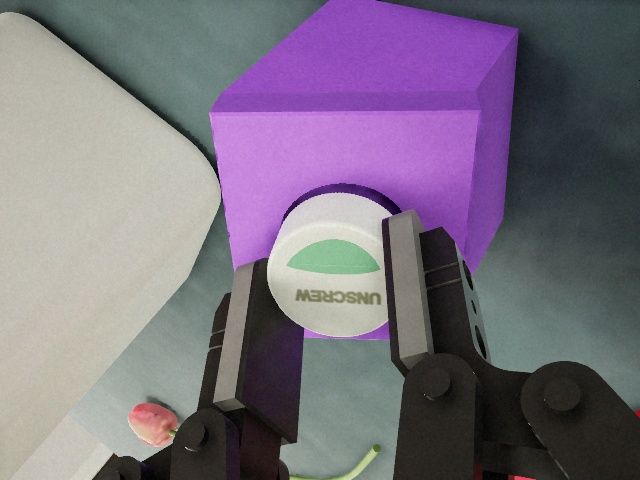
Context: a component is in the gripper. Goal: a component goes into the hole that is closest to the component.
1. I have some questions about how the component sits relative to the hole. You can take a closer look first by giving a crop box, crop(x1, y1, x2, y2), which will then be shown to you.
crop(210, 120, 450, 360)
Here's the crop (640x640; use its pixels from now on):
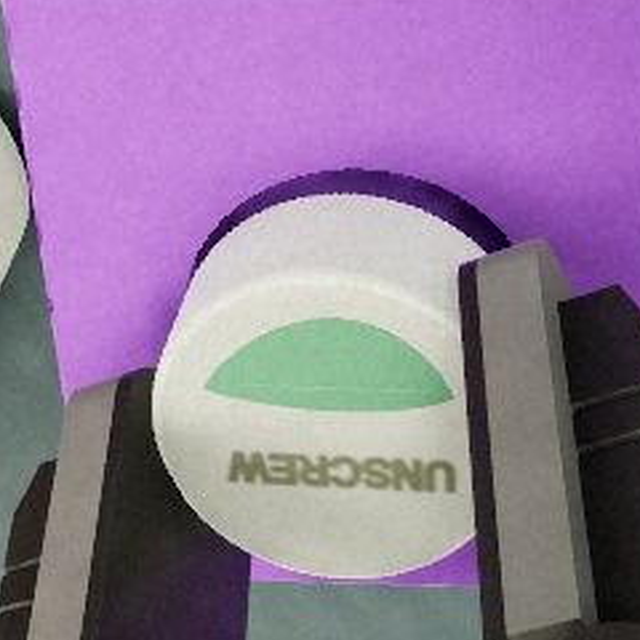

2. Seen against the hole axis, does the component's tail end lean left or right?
left

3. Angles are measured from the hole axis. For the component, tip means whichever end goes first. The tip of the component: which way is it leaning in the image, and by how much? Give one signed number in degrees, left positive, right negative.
-4.5°

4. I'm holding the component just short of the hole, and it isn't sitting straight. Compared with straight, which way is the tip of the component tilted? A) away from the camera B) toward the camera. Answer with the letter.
A
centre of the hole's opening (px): (359, 324)
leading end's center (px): (353, 350)
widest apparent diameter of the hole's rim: 354 px
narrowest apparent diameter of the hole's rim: 290 px
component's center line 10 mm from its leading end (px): (338, 412)
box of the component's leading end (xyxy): [182, 192, 531, 492]
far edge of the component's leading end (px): (338, 490)
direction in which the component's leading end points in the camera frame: [0.16, -0.51, 0.85]
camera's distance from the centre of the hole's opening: 14.9 cm
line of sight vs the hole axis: 34.7°
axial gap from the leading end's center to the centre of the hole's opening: 4 mm
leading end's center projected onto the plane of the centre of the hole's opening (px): (356, 325)
